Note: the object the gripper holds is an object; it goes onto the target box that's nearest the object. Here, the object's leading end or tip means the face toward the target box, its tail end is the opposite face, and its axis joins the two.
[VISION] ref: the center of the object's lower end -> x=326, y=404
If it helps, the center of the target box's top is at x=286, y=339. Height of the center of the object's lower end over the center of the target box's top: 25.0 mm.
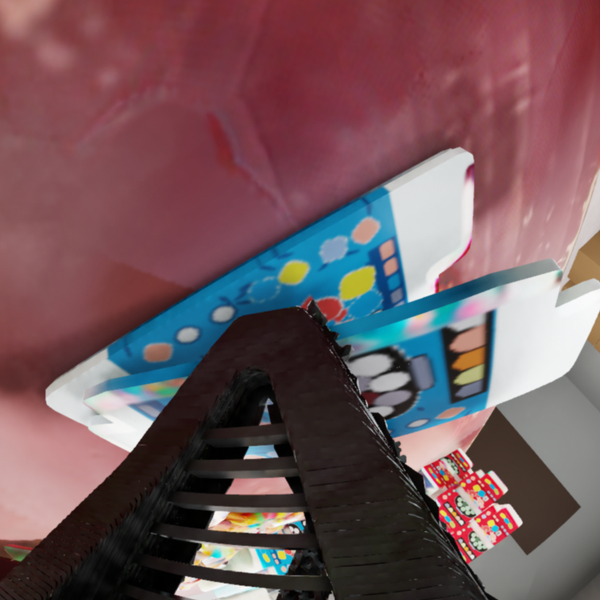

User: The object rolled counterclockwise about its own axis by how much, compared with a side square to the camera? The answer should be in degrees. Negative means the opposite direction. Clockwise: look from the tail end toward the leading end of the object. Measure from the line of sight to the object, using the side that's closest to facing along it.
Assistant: 15
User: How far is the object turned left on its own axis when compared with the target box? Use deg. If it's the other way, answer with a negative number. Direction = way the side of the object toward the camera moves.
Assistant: 1
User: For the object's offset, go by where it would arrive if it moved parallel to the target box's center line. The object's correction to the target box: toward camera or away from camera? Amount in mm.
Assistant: Away from camera, 4.6 mm.
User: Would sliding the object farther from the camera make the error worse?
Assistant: No
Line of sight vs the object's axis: 66°
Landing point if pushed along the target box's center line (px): x=284, y=330
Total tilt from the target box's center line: 20°
